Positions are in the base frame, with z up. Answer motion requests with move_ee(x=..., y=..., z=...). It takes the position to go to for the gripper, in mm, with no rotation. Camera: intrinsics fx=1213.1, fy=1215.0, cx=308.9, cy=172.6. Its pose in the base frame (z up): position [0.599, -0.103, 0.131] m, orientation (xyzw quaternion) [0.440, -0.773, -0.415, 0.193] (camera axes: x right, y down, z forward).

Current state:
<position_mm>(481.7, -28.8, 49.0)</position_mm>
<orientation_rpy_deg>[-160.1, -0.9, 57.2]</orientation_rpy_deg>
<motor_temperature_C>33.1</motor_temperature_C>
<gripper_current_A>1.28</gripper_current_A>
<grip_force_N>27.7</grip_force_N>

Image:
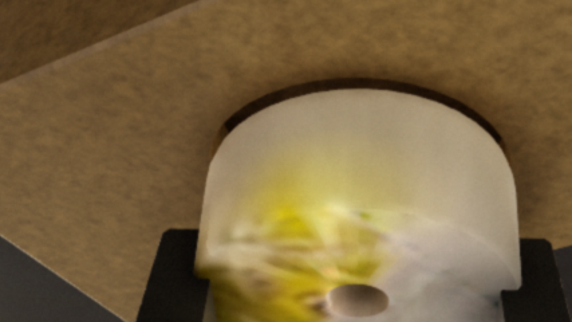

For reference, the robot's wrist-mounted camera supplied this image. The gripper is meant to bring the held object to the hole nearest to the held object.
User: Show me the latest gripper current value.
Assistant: 1.28 A

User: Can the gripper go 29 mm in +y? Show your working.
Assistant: Now at (481.7, -28.8, 49.0)
Move by (0.0, 29.0, 0.0)
x: 481.7 + 0.0 = 481.7
y: -28.8 + 29.0 = 0.2
z: 49.0 + 0.0 = 49.0
Answer: move_ee(x=481.7, y=0.2, z=49.0)

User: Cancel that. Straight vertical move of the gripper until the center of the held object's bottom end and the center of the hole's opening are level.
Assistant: move_ee(x=481.7, y=-28.8, z=44.5)
